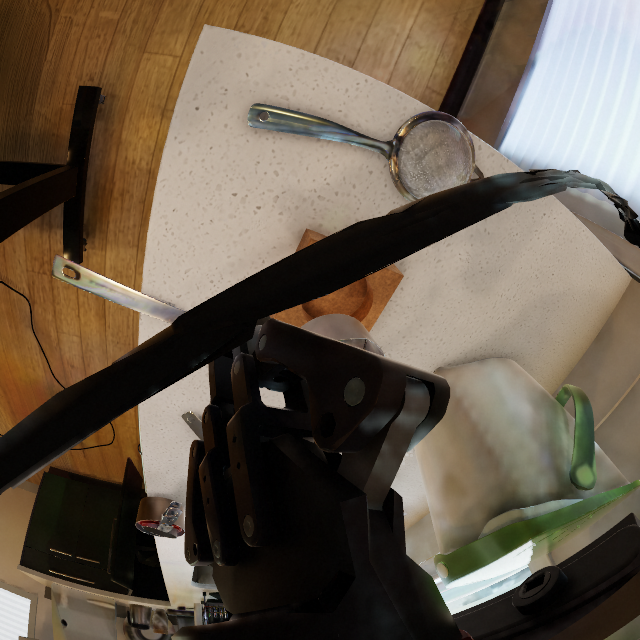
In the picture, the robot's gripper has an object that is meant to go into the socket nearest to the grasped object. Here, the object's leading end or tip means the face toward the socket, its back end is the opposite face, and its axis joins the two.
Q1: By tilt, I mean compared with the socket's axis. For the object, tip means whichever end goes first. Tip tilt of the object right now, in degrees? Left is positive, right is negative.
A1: +2°
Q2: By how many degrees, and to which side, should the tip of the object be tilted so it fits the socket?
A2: 2° to the right
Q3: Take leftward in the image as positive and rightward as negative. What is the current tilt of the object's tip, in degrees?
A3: 2°
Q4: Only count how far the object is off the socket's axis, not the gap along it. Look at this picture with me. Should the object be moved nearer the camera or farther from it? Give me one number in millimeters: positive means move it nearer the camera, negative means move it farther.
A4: -8.2 mm
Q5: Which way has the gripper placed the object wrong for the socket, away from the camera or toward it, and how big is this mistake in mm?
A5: Toward the camera, 8.2 mm.
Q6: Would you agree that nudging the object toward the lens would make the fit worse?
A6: Yes
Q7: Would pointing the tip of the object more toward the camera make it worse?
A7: Yes
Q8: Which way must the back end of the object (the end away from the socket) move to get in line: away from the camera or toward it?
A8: Toward it
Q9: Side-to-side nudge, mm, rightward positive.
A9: 16.7 mm
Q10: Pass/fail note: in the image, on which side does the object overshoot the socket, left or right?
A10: Left
